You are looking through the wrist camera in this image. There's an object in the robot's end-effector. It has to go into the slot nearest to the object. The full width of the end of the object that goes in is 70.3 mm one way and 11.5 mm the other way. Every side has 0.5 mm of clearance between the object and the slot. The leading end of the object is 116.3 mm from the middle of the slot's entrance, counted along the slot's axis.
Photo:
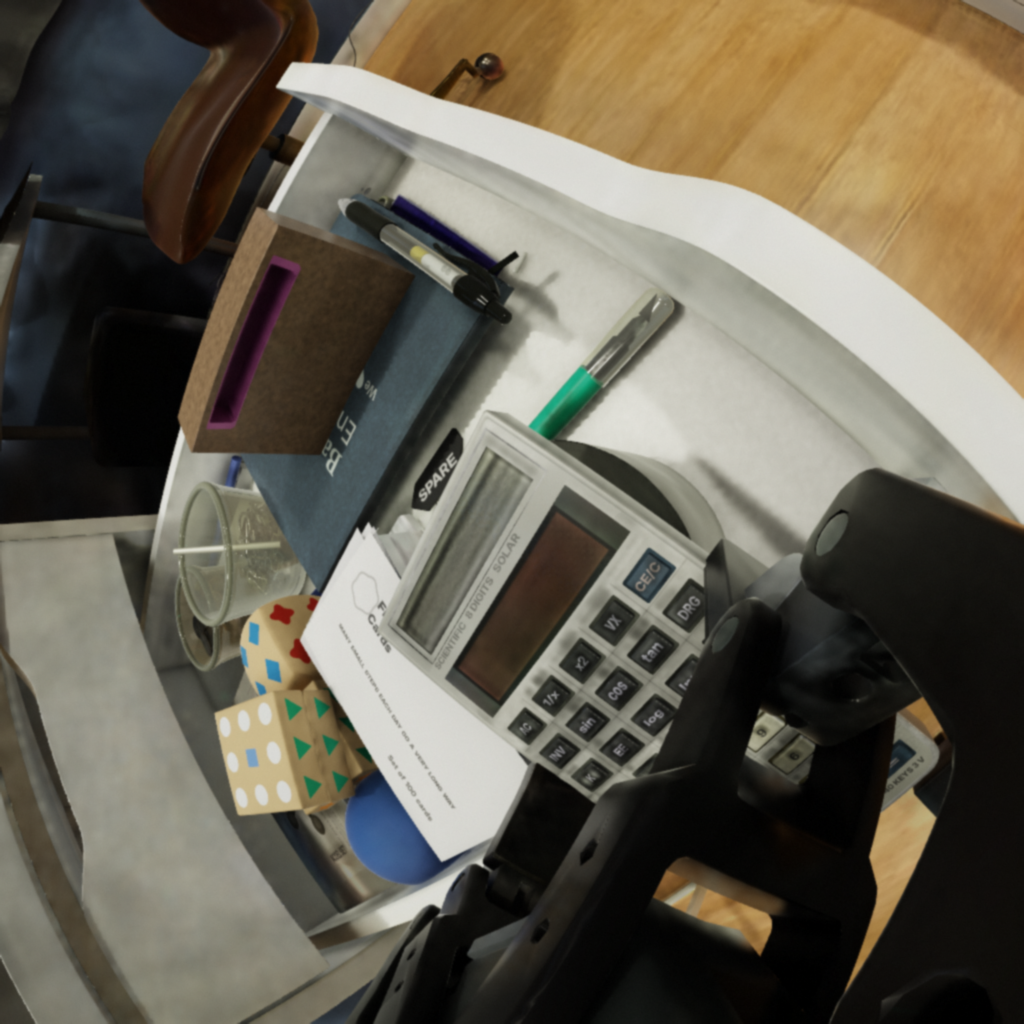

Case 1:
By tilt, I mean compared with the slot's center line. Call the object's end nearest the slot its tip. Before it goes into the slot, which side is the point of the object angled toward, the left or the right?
It's angled toward the left.
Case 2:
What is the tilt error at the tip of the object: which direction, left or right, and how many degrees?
Left, 11°
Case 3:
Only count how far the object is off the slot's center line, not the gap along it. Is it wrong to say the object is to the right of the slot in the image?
No
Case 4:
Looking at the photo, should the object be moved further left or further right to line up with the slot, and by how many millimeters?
Further left, 12.6 mm
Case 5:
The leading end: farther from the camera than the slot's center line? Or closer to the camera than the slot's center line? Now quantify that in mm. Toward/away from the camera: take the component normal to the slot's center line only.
closer, 5.2 mm
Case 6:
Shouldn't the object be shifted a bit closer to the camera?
No
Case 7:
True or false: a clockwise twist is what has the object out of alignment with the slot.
False
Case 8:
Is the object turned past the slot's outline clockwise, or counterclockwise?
counterclockwise
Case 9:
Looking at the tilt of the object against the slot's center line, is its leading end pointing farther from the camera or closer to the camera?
closer
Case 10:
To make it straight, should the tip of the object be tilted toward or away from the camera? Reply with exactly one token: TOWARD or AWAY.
AWAY
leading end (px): (433, 529)
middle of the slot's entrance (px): (249, 349)
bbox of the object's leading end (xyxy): [375, 409, 506, 631]
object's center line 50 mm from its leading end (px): (593, 654)
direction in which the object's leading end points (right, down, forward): [-0.78, -0.58, 0.25]
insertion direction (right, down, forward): [-0.64, -0.67, 0.38]
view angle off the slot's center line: 35 degrees
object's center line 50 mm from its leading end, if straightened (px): (566, 683)
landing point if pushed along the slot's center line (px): (269, 321)
